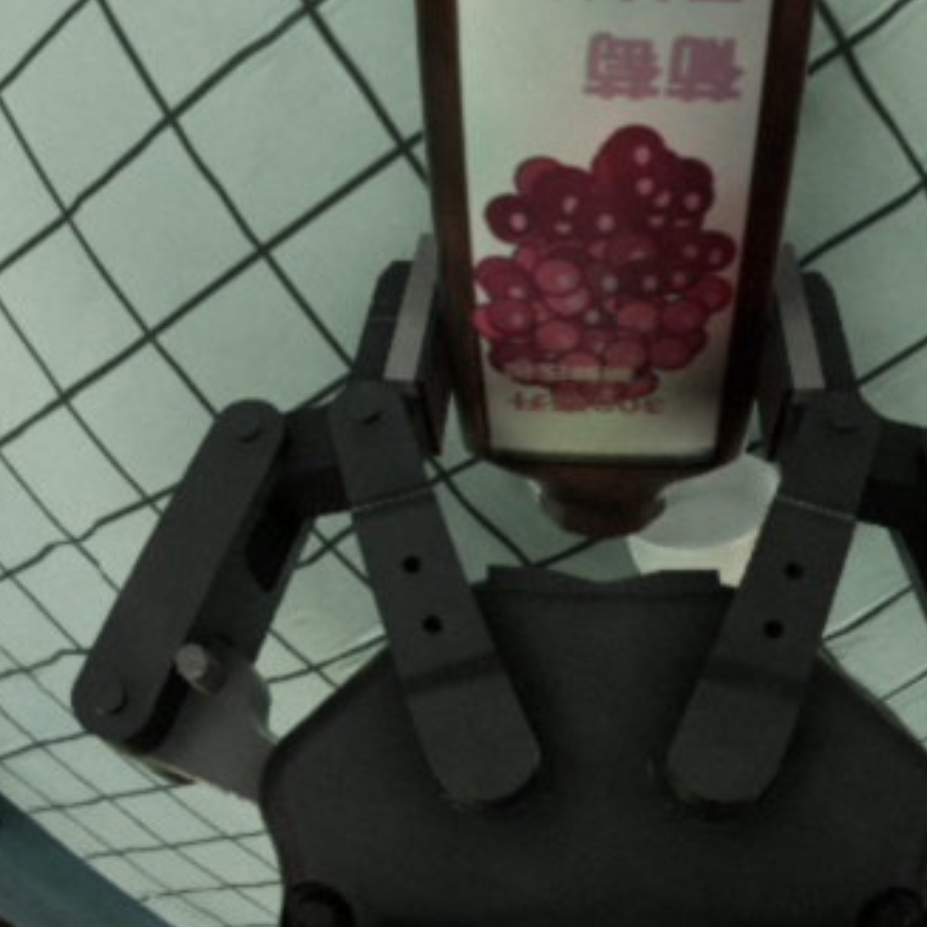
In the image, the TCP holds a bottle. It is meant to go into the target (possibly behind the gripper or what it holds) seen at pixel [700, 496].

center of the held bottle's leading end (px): [602, 484]
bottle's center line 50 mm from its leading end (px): [604, 329]
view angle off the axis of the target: 52°
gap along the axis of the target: 6.3 mm
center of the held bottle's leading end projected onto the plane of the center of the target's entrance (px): [607, 505]
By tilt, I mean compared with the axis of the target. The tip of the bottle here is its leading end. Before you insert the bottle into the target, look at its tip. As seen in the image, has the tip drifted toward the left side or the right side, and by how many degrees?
The left side, 11 degrees
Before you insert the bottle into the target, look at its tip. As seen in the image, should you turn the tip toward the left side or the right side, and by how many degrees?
The right side, 11 degrees
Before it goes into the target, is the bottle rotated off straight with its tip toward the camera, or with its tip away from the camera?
It's rotated with its tip away from the camera.
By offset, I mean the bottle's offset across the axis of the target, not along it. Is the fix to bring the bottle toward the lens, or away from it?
Toward the lens, 4.7 mm.
